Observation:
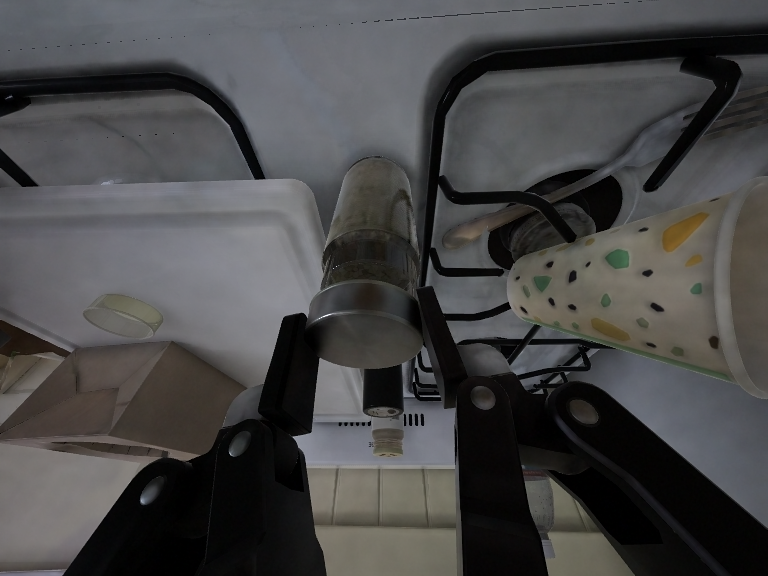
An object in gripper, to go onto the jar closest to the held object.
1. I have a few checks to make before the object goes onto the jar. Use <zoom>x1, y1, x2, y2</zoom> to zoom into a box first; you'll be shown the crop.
<zoom>270, 210, 480, 420</zoom>
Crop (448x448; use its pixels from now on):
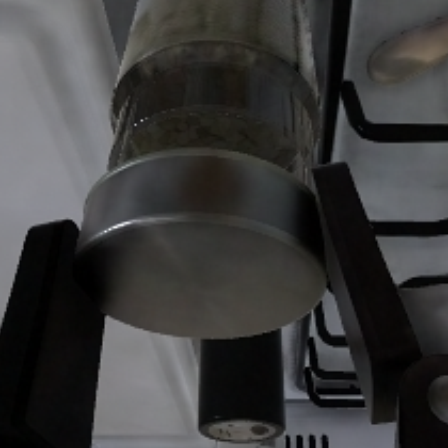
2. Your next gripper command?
Shift the object 0.9 mm right and 8.2 mm toward the camera. Then slide it straight on.
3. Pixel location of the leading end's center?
x=205, y=225
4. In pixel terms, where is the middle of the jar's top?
x=212, y=184
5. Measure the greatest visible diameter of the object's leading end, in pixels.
239
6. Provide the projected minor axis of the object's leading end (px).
137
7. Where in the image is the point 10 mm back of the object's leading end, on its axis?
x=201, y=271
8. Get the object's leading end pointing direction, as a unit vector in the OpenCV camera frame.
[0.02, -0.76, 0.65]
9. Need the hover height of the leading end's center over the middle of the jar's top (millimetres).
3.7
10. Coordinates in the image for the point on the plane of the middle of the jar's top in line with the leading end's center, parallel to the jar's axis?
x=206, y=210
